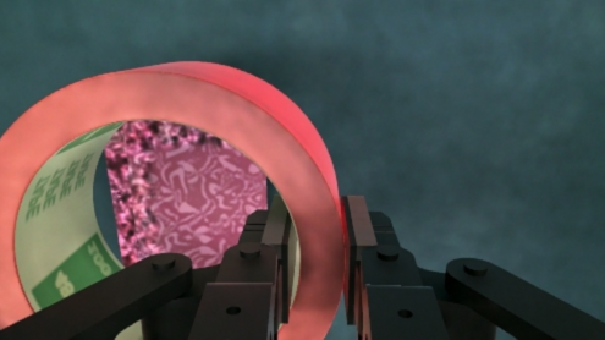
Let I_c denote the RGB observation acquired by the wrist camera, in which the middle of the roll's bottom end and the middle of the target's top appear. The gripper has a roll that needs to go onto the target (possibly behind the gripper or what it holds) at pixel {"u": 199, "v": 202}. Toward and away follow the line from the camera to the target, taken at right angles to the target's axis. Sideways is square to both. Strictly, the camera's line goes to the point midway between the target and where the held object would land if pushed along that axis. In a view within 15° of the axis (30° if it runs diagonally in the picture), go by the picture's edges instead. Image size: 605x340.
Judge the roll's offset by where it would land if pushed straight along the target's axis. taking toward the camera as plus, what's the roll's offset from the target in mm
+13.7 mm

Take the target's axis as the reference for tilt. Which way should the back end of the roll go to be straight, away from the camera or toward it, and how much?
Away from the camera, 4 degrees.

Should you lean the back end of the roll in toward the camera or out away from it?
away

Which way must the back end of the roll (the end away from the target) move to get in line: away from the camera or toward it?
Away from the camera
